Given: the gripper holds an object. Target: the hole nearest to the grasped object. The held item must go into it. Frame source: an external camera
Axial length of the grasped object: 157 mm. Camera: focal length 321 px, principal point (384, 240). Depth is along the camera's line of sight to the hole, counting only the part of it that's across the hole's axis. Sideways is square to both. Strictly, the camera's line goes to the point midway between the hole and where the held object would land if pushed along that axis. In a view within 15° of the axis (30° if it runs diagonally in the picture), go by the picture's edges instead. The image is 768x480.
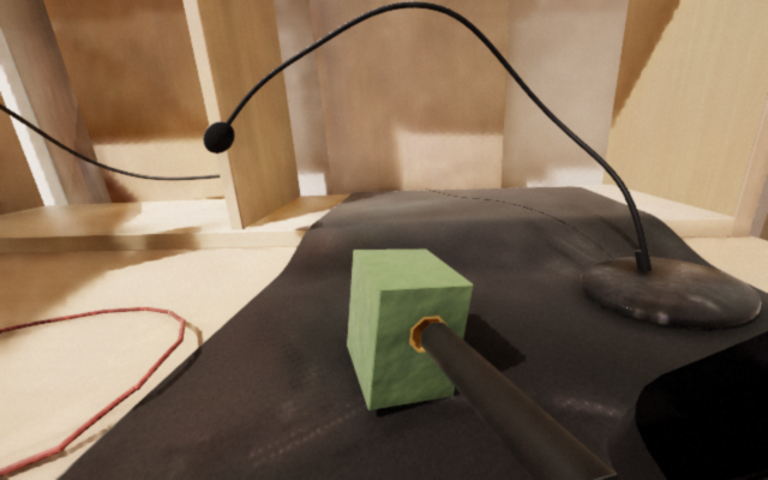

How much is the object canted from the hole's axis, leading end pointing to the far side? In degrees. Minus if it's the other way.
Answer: 8
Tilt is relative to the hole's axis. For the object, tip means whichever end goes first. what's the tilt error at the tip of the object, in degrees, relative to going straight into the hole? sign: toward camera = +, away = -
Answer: -8°
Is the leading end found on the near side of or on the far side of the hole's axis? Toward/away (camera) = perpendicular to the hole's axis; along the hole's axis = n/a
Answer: near side
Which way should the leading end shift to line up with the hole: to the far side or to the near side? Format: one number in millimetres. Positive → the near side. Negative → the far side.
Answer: -3.2
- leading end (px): (434, 336)
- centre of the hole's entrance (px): (428, 334)
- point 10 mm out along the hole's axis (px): (438, 347)
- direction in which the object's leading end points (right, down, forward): [-0.27, -0.14, 0.95]
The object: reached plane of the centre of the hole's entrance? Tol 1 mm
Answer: no
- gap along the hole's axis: 6.7 mm
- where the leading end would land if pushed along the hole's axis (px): (427, 327)
